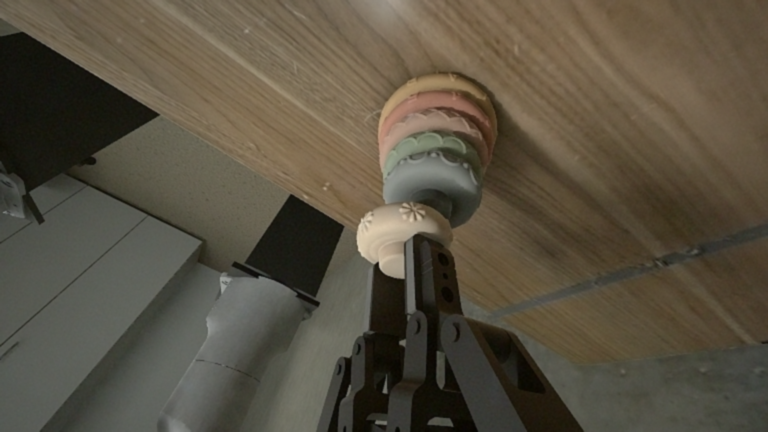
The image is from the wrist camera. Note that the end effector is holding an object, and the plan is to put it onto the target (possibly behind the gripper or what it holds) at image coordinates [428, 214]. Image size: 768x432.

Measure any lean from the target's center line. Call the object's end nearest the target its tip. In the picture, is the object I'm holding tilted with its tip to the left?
Yes

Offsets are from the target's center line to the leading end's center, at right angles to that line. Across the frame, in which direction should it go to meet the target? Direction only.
right

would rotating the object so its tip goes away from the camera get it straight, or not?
yes

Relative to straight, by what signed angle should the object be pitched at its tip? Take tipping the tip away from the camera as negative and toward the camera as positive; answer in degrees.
-6°
